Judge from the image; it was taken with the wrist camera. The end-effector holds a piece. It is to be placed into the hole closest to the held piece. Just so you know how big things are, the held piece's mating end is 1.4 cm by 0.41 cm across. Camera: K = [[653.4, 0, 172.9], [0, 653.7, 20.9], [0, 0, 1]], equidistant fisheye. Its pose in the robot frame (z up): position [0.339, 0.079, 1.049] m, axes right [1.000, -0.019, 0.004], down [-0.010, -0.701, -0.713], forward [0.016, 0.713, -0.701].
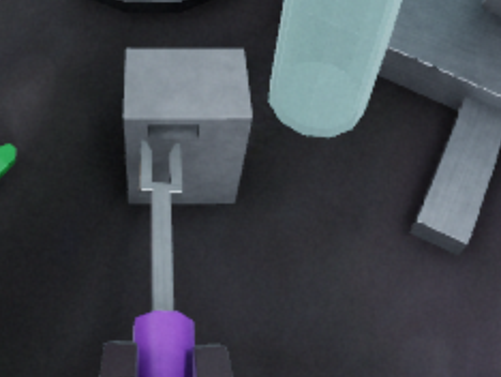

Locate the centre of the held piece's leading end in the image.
[160, 145]

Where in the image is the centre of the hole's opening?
[173, 131]

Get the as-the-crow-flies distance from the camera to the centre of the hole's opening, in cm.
23.0 cm

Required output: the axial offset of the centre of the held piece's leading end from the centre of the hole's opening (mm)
4.7

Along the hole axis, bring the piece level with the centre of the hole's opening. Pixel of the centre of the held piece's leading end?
[159, 134]

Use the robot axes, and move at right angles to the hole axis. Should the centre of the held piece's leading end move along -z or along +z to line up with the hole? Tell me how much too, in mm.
1.5 mm +z

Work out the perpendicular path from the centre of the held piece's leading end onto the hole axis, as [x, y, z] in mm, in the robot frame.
[4.7, 0.0, 1.5]

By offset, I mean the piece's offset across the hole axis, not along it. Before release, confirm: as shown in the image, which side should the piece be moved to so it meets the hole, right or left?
Right

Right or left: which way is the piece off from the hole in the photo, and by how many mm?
Left, 4.7 mm

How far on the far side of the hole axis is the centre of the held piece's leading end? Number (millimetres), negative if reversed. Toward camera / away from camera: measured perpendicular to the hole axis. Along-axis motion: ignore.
1.5

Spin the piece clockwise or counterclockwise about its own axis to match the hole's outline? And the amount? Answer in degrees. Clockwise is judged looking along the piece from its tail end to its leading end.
8° counterclockwise

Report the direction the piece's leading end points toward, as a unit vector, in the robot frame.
[-0.01, 0.99, -0.14]

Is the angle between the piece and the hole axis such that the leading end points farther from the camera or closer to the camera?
farther
